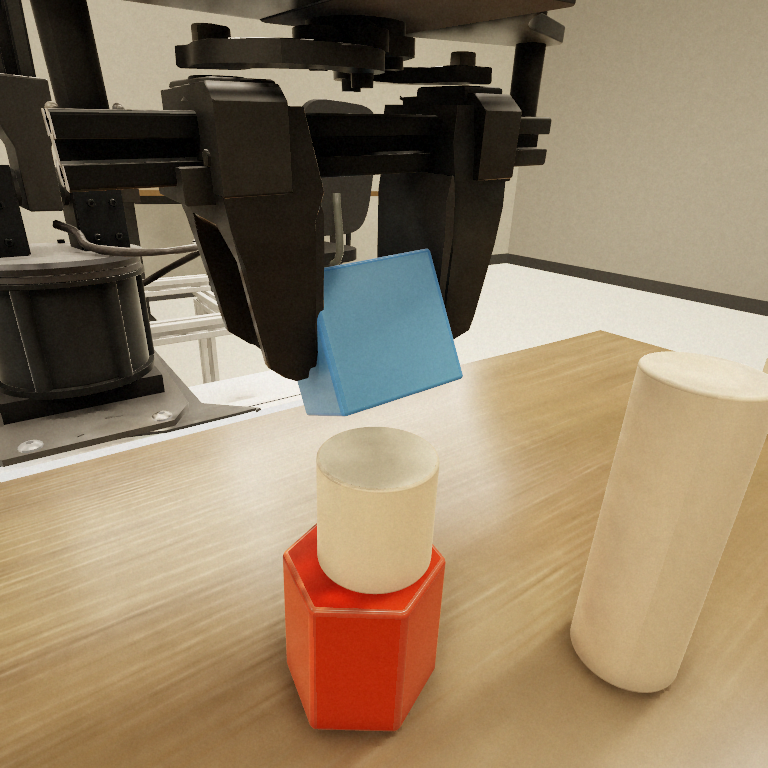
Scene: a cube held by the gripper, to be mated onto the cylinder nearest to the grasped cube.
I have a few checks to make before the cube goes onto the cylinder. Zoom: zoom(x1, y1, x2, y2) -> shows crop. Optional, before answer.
zoom(210, 200, 560, 550)
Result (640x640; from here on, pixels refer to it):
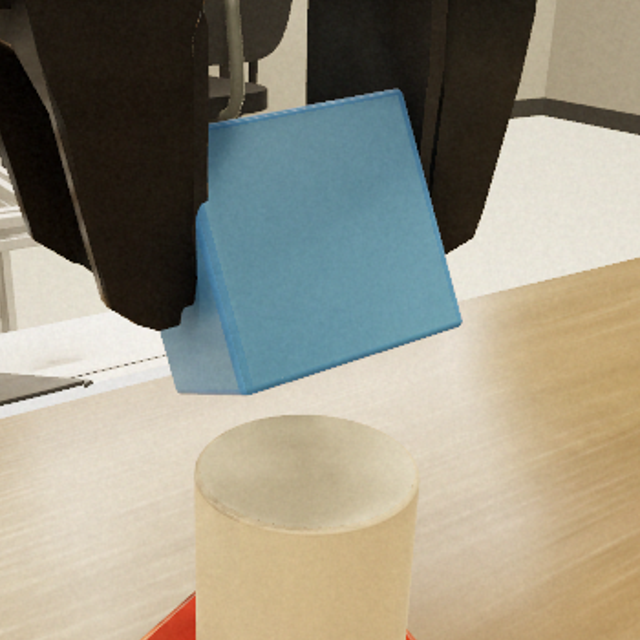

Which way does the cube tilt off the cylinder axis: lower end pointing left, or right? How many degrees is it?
Right, 17 deg

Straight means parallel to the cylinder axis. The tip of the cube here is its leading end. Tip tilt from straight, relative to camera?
19° toward the camera.

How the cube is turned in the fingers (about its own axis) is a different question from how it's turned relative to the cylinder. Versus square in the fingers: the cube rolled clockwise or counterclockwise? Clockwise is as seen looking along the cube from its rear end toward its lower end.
Clockwise

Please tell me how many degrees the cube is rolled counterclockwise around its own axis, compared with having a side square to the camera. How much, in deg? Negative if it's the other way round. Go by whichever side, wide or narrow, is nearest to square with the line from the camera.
24

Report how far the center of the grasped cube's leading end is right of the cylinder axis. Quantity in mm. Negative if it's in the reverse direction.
0.2

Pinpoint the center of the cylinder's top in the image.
(307, 465)

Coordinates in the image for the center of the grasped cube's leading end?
(311, 362)

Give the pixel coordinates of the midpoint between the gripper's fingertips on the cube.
(266, 274)

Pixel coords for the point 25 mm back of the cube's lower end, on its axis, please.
(257, 166)

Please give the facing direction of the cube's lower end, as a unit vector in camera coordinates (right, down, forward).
[0.27, 0.96, 0.06]

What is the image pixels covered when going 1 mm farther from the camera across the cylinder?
4.0

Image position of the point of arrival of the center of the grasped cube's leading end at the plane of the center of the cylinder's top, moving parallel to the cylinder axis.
(308, 462)
